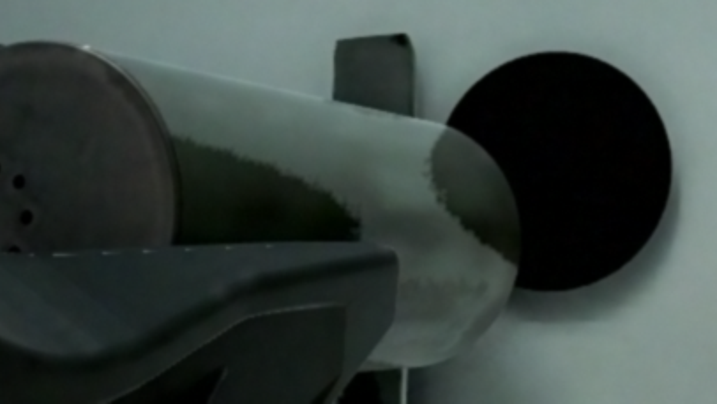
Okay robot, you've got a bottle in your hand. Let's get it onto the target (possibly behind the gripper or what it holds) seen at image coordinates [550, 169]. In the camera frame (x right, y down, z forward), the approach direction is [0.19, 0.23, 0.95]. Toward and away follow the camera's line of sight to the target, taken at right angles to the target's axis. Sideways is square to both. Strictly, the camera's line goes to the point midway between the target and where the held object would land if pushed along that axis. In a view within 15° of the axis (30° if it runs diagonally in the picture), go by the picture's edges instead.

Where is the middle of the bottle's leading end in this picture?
[406, 242]
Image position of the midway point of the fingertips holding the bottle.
[266, 190]
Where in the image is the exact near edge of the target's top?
[656, 226]
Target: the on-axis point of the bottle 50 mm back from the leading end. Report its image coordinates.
[198, 228]
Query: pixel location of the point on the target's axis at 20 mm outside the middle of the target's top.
[517, 144]
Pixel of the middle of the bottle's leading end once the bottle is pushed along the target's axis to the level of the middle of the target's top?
[426, 250]
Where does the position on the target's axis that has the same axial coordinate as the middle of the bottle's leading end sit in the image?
[535, 158]
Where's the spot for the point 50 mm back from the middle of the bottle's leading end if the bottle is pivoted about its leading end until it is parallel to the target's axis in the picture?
[269, 186]
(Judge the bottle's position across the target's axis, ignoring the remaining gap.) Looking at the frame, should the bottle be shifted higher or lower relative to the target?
Higher
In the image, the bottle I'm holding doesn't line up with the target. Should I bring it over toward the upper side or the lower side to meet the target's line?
upper
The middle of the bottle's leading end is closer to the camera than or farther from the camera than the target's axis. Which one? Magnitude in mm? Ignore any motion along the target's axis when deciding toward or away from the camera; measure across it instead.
farther, 10 mm
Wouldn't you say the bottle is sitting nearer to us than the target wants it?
No
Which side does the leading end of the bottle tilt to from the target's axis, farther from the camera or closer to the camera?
closer
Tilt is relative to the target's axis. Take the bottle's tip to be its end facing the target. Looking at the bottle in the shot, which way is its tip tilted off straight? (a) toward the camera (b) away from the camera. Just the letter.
a
